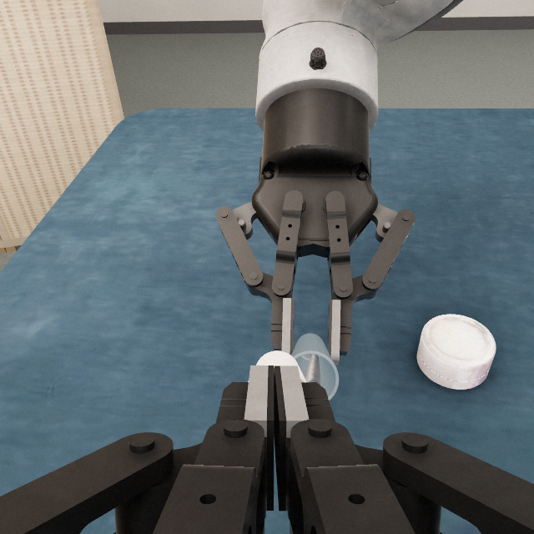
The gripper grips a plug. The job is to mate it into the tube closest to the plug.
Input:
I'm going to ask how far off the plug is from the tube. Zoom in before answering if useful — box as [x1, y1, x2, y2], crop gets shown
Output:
[170, 260, 350, 440]
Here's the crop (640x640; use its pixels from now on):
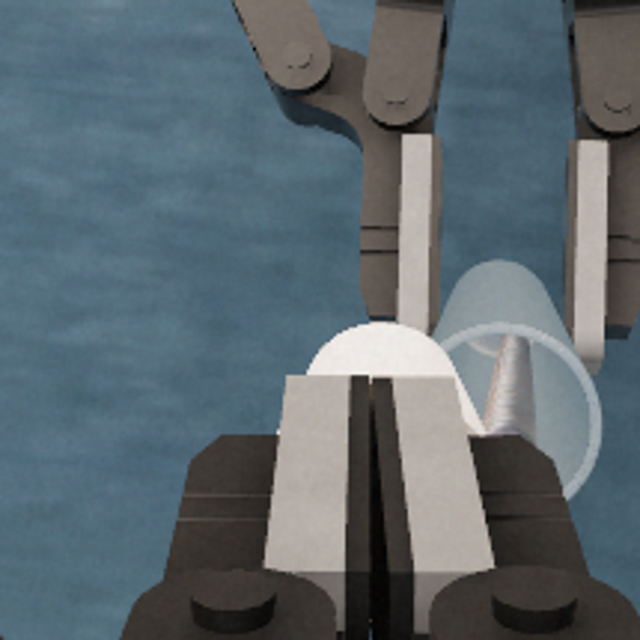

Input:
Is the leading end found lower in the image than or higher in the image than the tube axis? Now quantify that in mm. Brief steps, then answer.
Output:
Leading end at (381, 396), tube at (502, 423)
Gap along the axis ≈ 20.4 mm
Pushed straight in, it lands at (392, 377)
Its miss has a component of 45.3 px up in the image
Scale that way ≈ 9.51 px/mm
Offset = 45.3 / 9.51 = 4.8 mm
Answer: 4.8 mm higher
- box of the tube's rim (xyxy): [415, 335, 589, 513]
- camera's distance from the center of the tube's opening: 20.5 cm
